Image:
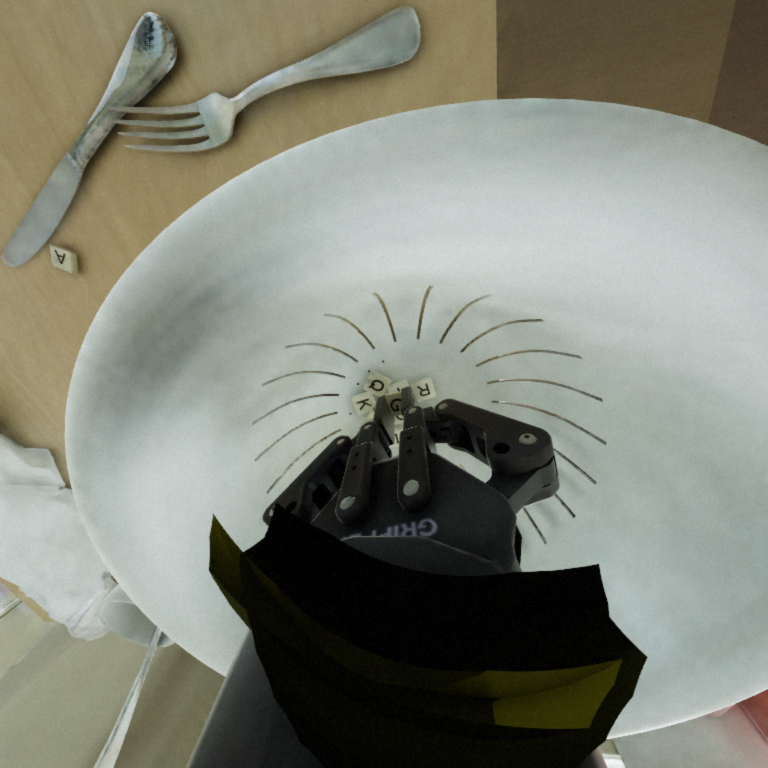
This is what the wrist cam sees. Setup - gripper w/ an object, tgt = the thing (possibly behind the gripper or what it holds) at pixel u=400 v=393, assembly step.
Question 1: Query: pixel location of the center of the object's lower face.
(398, 402)
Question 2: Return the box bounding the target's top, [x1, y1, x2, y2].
[386, 380, 414, 405]
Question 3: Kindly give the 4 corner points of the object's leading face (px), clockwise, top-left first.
(384, 393), (407, 389), (411, 411), (389, 415)
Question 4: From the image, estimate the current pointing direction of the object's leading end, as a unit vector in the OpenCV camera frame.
[0.13, -0.22, 0.97]
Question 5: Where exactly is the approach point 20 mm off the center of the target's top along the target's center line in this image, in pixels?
(399, 402)
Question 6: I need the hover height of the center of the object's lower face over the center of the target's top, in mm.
20 mm
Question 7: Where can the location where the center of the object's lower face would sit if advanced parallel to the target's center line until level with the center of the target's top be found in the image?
(398, 393)
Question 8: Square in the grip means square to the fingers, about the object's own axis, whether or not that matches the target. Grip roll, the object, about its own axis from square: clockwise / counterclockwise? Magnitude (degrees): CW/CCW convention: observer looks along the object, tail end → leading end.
Clockwise, 10 deg
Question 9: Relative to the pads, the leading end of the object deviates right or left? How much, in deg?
Unclear from this view: somewhere between 7 deg left and 34 deg right. I'd look again from closer, or from another side.
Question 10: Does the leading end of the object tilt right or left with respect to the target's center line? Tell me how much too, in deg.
Hard to tell from this view: somewhere between 21 deg left and 8 deg right. A closer look or another angle would help.
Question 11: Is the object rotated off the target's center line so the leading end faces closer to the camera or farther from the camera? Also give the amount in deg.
Hard to tell from this view: somewhere between 17 deg closer and 13 deg farther. A closer look or another angle would help.
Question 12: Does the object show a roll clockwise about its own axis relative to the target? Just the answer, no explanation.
Yes
